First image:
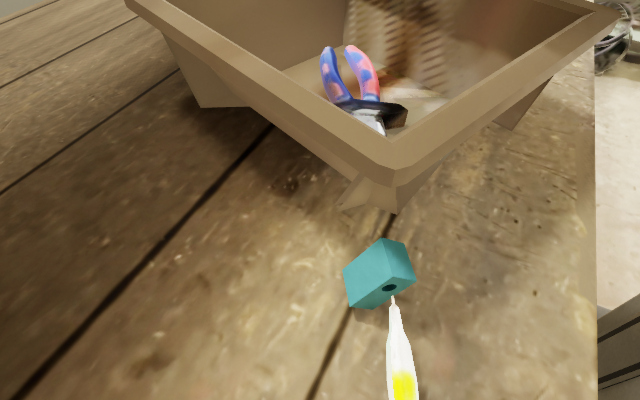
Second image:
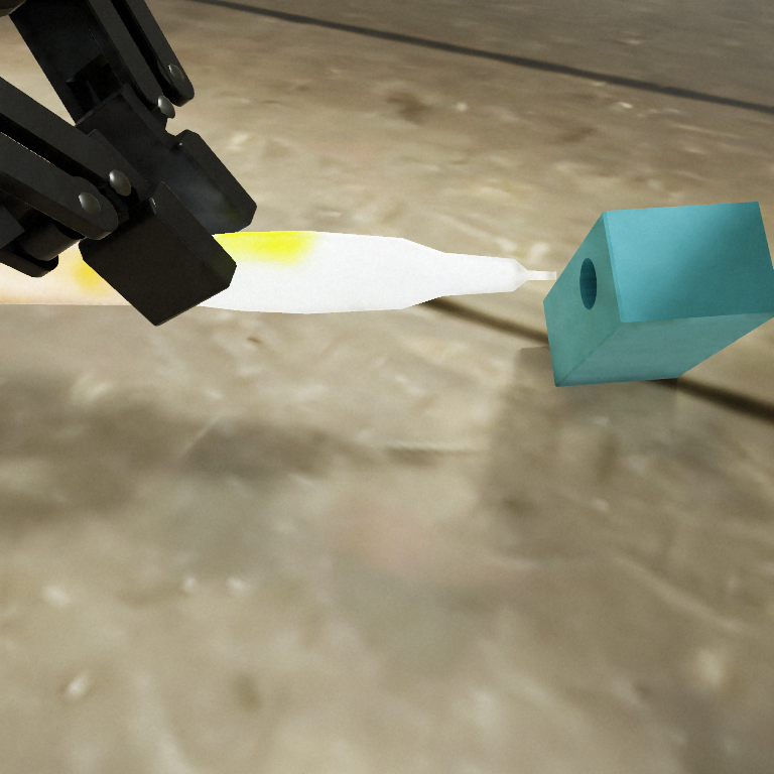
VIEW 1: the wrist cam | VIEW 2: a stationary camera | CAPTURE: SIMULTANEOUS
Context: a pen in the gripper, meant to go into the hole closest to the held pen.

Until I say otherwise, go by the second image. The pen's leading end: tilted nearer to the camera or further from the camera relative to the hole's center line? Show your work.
If it were straight, the pen would be seen about 74° from end-on
It's seen about 82° from end-on
Its back end leans 82 - 74 = 8° further from the camera, so its leading end points nearer to the camera
Answer: nearer
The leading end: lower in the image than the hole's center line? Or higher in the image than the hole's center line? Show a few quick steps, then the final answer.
Leading end at [556, 275], hole at [588, 284]
Gap along the axis ≈ 6.4 mm
Pushed straight in, it lands at [590, 273]
Its miss has a component of 10.3 px toward the top of the picture
Scale that way ≈ 5.4 px/mm
Offset = 10.3 / 5.4 = 1.9 mm
Answer: higher
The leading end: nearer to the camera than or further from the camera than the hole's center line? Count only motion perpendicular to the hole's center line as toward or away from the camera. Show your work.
The second image: leading end at [556, 275], hole at [588, 284]
The first image: leading end at [392, 295], hole at [389, 287]
Let g be the gap along the axis, d the offset away from the second image's camera, and s the offset downward in the second image
s ≈ -1.9 mm
In the second image it looks 5.7 mm out along the axis: 0.95 g + 0.32 d = 5.7
In the first image it looks 0.6 mm across the axis (right is positive): -0.93 d + 0.36 s = 0.6
Solving: g = 6.5 mm, d = -1.4 mm
Answer: nearer
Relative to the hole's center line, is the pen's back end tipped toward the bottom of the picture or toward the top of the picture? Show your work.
Leading end at [556, 275]
50 mm back along its center line: [289, 272]
If it were straight, that would be at [285, 293]
The difference has a component of 21.5 px toward the top of the picture
At about 5.44 px/mm, that's 21.5 / 5.44 = 4.0 mm
Its back end leans asin(4.0 / 50) = 5° that way, so its leading end points toward the bottom of the picture
Answer: up
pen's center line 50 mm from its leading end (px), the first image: [402, 387]
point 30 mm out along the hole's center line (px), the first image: [403, 336]
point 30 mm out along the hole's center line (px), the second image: [429, 294]
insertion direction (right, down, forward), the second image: [1.00, -0.07, 0.06]
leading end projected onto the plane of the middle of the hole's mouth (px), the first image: [389, 286]
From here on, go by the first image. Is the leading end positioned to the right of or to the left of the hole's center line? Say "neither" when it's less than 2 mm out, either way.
neither
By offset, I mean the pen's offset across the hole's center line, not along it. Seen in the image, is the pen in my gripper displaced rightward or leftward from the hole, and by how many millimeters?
Rightward, 0.6 mm
